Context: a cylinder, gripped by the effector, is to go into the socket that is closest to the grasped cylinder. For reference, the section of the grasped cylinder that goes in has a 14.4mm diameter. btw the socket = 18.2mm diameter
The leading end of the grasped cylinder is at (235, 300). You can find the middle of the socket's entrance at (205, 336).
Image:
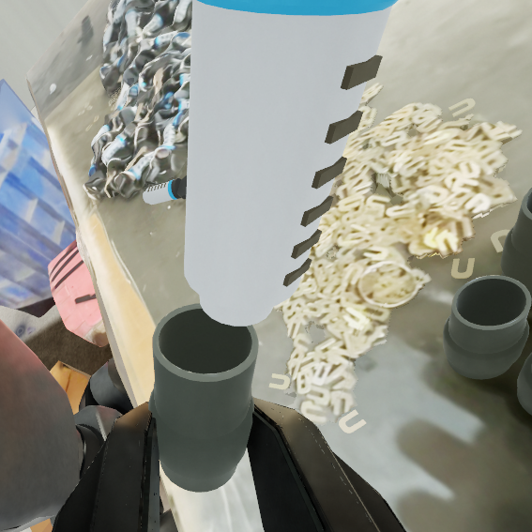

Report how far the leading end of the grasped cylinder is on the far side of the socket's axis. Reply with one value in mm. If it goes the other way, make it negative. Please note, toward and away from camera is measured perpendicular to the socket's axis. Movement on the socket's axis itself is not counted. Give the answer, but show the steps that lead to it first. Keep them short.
Leading end at (235, 300), socket at (205, 336)
Gap along the axis ≈ 18.7 mm
Pushed straight in, it lands at (226, 384)
Its miss has a component of 46.1 px towards the camera
Scale that way ≈ 4.01 px/mm
Offset = 46.1 / 4.01 = 11.5 mm
Final answer: -11.5
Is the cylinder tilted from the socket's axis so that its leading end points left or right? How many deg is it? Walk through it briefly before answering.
Leading end at (235, 300)
20 mm back along its center line: (263, 141)
If it were straight, that would be at (254, 138)
The difference has a component of 9.3 px right
At about 10.55 px/mm, that's 9.3 / 10.55 = 0.9 mm
Its tail end leans asin(0.9 / 20) = 3° that way, so its leading end points left
Final answer: 3° left
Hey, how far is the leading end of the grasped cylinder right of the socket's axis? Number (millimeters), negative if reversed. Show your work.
Leading end at (235, 300), socket at (205, 336)
Gap along the axis ≈ 18.7 mm
Pushed straight in, it lands at (226, 384)
Its miss has a component of 24.2 px right
Scale that way ≈ 5.44 px/mm
Offset = 24.2 / 5.44 = 4.4 mm
Final answer: +4.4
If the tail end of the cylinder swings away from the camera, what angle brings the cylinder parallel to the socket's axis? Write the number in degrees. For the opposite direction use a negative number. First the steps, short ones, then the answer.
If it were straight, the cylinder would be seen about 51° from end-on
It's seen about 49° from end-on
Its tail end leans 51 - 49 = 2° towards the camera, so its leading end points away from the camera
Final answer: +2
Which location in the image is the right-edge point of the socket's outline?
(253, 340)
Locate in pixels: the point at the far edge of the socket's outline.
(208, 306)
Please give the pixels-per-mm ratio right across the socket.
5.1
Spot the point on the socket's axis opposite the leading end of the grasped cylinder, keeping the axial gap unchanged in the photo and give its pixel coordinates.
(208, 252)
